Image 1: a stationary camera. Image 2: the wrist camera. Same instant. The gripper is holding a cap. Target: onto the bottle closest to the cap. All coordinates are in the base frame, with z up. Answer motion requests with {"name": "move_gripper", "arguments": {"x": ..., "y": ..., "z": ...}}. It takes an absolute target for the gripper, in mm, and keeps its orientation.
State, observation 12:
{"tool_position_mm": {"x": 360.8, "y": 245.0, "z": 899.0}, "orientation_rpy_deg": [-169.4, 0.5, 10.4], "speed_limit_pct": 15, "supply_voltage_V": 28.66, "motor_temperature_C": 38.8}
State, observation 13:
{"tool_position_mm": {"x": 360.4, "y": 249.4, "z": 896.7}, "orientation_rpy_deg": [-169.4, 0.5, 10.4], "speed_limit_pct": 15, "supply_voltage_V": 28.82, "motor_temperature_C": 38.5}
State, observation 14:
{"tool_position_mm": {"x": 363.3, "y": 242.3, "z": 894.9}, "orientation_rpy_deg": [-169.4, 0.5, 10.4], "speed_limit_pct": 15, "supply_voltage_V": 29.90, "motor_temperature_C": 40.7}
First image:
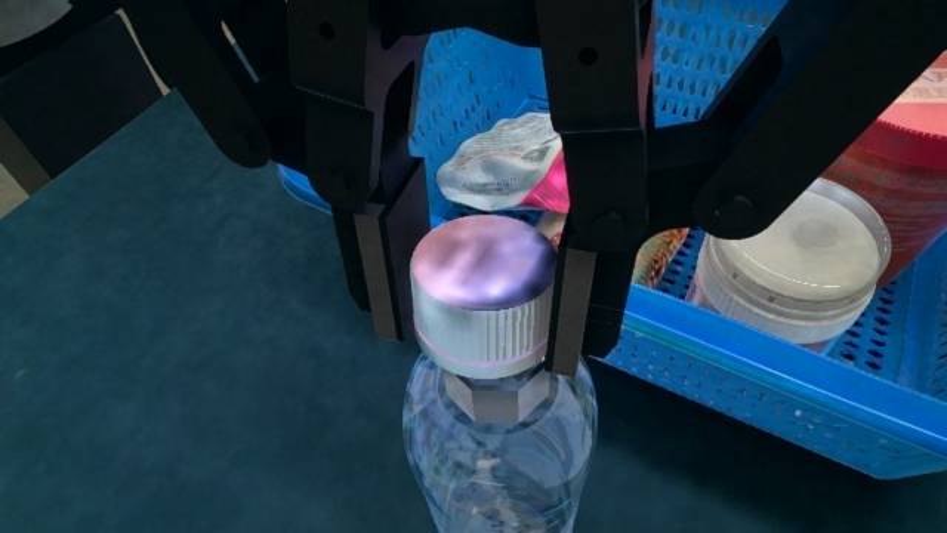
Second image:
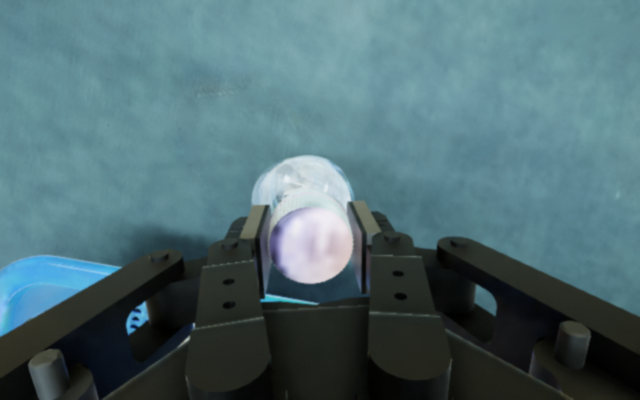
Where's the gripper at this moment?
{"x": 363.3, "y": 242.3, "z": 894.9}

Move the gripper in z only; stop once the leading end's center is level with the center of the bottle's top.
{"name": "move_gripper", "arguments": {"x": 363.3, "y": 242.3, "z": 891.2}}

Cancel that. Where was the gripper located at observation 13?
{"x": 360.4, "y": 249.4, "z": 896.7}
